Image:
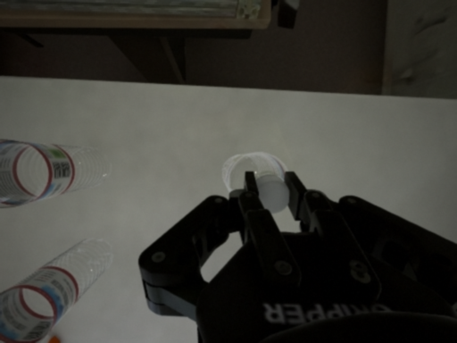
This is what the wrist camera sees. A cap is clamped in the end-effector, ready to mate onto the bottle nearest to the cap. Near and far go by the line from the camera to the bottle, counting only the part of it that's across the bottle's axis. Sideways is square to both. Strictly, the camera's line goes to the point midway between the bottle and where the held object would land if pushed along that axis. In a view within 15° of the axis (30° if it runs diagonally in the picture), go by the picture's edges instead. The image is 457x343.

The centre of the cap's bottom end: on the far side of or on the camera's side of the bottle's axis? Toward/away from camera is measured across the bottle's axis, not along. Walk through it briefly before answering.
Leading end at (268, 190), bottle at (267, 187)
Gap along the axis ≈ 11.9 mm
Pushed straight on, it lands at (264, 188)
Its miss has a component of 2.3 px towards the camera
Scale that way ≈ 1.12 px/mm
Offset = 2.3 / 1.12 = 2.1 mm
Answer: Camera's side

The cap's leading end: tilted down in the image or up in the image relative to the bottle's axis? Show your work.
Leading end at (268, 190)
10 mm back along its center line: (270, 195)
If it were straight, that would be at (272, 192)
The difference has a component of 3.1 px down in the image
At about 1.31 px/mm, that's 3.1 / 1.31 = 2.4 mm
Its tail end leans asin(2.4 / 10) = 14° that way, so its leading end points up in the image
Answer: Up

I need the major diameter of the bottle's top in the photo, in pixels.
34

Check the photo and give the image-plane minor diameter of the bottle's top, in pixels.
33

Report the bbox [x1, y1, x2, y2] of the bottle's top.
[250, 170, 284, 204]

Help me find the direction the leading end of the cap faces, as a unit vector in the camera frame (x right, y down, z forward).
[0.01, -0.29, 0.96]

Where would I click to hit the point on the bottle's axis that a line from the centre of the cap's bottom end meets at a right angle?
(271, 189)
